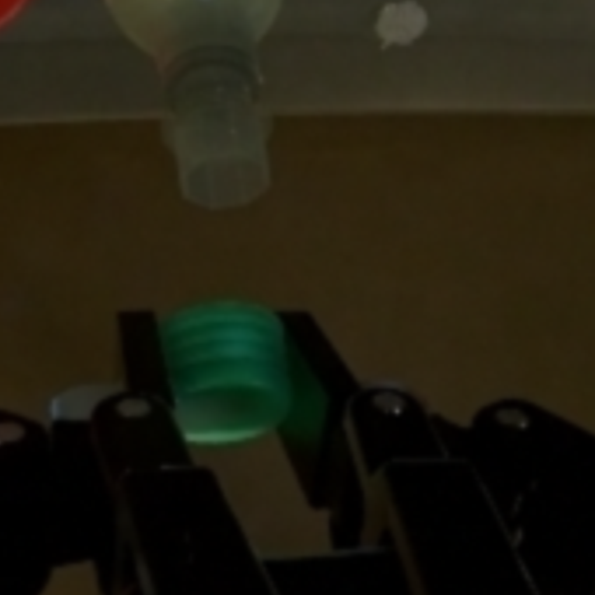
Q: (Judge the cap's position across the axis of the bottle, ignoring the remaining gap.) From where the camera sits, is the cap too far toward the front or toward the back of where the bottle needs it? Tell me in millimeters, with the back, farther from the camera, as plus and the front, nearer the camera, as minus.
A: -2.6 mm
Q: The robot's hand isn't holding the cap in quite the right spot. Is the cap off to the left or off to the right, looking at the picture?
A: It's off to the left.
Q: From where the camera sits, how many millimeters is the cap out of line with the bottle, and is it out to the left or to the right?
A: 5.5 mm, to the left
